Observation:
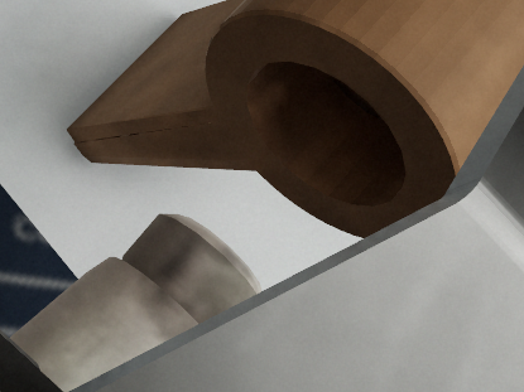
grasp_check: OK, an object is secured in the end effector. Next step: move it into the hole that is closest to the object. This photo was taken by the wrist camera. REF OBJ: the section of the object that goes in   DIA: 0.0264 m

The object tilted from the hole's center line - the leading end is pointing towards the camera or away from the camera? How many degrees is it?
towards, 10°
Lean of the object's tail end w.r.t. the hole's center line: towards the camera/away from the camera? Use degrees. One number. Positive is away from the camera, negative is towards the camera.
10
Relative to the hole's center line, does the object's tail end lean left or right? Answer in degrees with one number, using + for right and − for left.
-1
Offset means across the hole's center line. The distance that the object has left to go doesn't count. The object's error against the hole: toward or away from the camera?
Away
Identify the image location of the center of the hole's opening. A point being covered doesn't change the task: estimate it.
[322, 136]
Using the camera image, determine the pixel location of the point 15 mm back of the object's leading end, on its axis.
[153, 324]
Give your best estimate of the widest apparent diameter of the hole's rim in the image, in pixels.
188 px
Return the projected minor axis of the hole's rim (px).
102 px
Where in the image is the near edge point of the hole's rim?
[359, 94]
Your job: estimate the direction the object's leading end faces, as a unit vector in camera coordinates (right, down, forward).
[0.68, -0.72, 0.14]
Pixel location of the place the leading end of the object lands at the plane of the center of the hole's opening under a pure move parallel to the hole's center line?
[288, 174]
